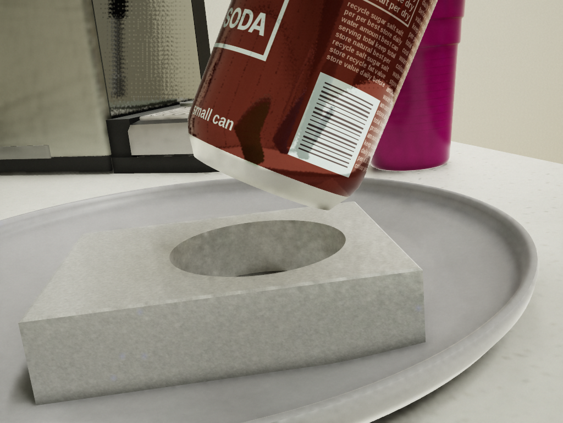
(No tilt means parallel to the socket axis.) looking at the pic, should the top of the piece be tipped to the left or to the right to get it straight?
left
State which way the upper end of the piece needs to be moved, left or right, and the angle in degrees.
Left, 27.5 degrees
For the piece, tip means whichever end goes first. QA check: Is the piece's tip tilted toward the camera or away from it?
The tip is tilted 6.0° toward the camera.
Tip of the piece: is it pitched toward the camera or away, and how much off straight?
Toward, 6.0°
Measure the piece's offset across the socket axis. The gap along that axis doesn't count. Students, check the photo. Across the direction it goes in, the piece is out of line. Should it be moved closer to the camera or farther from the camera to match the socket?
Farther
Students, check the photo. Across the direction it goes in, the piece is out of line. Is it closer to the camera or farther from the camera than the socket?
Closer
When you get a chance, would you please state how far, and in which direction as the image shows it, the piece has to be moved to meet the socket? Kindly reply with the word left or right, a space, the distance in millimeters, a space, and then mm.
left 3.5 mm
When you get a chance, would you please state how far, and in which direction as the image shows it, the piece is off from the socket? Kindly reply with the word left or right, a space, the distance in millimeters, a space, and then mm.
right 3.5 mm
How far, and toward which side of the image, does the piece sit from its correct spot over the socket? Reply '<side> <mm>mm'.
right 3.5mm
